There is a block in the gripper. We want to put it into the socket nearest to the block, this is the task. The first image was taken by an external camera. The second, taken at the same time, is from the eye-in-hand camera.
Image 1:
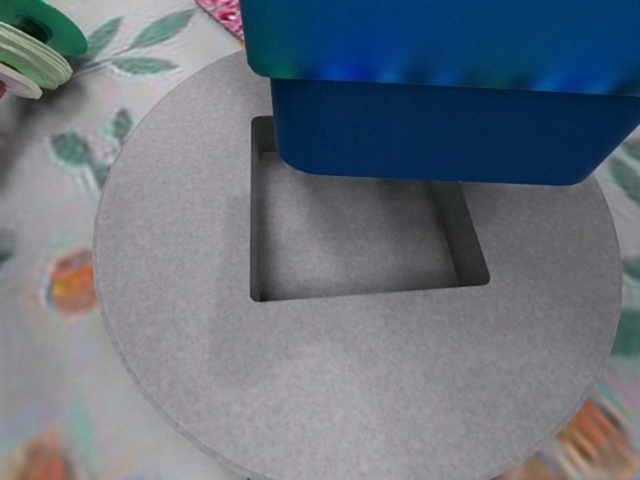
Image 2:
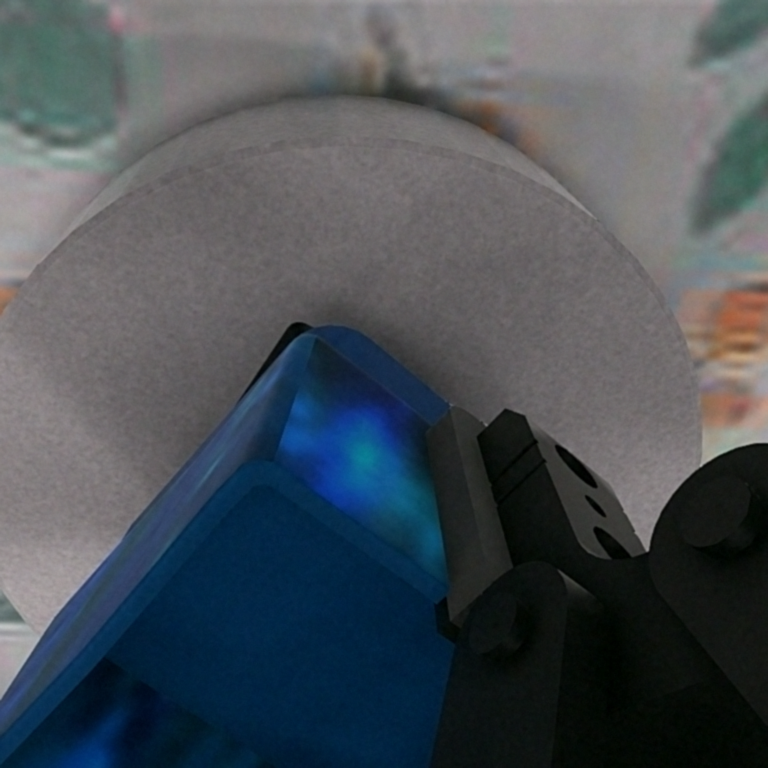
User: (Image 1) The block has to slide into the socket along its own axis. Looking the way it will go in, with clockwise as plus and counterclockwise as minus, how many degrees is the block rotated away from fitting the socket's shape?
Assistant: +6.5°
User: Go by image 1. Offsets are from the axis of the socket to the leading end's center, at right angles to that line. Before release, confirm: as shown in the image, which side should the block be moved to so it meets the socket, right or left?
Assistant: Left
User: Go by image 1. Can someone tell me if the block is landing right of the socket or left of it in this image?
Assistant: It's landing right of it.
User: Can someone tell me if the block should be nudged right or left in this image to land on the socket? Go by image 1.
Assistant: It should be nudged left.
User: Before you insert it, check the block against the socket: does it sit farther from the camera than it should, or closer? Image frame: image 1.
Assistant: Farther
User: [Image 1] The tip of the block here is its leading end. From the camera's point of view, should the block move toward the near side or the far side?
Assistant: Toward the near side.
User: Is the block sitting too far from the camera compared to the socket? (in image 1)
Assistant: Yes
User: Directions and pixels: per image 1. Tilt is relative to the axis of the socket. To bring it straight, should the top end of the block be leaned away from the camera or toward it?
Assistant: Lean it 9.4 degrees toward the camera.
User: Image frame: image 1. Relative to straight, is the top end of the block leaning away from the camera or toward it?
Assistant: It leans 9.4 degrees away from the camera.
